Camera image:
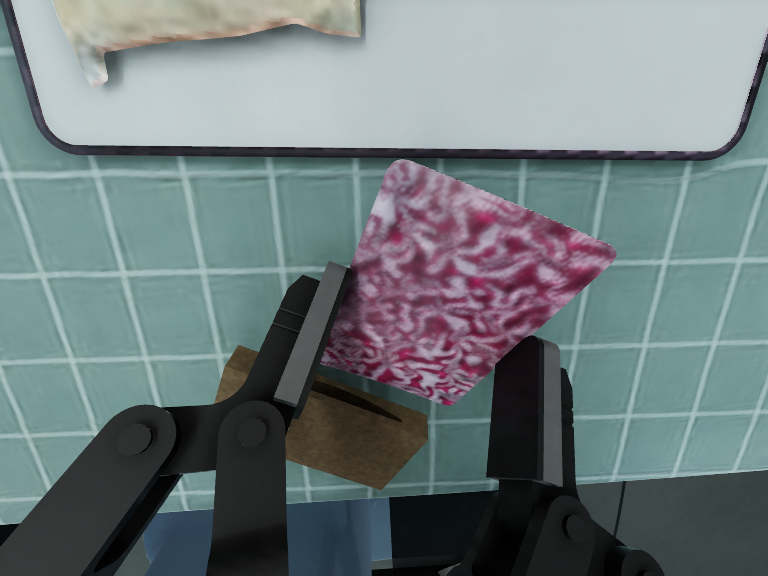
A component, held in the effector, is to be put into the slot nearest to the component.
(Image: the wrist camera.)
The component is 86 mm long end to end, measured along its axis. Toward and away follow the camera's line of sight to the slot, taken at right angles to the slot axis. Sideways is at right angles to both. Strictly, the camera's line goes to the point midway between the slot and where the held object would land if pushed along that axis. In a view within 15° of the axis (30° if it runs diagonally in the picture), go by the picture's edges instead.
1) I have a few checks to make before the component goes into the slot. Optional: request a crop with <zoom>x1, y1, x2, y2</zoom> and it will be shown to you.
<zoom>150, 70, 590, 510</zoom>
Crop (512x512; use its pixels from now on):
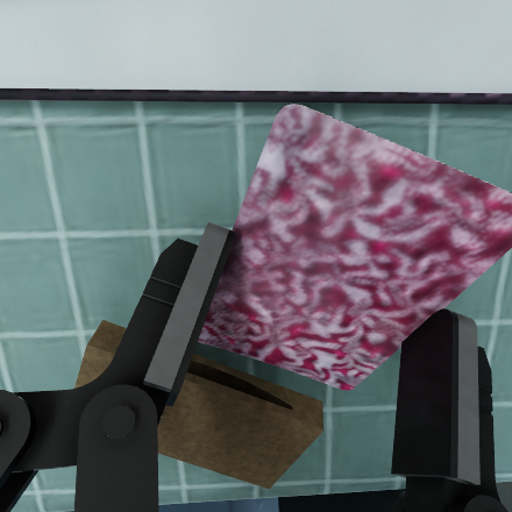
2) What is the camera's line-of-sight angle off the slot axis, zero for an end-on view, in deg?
40.2 degrees
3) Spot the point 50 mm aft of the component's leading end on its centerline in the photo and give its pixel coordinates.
(338, 273)
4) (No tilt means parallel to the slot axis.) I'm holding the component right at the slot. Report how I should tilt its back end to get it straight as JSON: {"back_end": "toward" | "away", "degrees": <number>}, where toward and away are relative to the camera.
{"back_end": "away", "degrees": 12.1}
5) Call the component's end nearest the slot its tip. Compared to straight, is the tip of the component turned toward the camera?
No
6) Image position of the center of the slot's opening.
(214, 375)
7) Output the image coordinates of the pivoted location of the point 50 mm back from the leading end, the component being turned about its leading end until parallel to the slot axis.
(349, 253)
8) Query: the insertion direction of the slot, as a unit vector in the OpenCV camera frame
[-0.41, 0.74, 0.53]
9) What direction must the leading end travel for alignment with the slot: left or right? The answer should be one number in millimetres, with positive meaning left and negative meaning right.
14.6
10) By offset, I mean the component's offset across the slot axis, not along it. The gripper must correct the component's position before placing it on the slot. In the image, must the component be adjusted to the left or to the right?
To the left
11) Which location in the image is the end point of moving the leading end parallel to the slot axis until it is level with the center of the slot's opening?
(254, 390)
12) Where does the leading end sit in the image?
(271, 365)
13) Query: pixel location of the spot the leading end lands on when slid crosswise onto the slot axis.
(229, 348)
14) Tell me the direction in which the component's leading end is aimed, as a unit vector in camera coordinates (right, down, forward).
[-0.33, 0.64, 0.69]
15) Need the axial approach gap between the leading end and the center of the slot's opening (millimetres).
14.9 mm
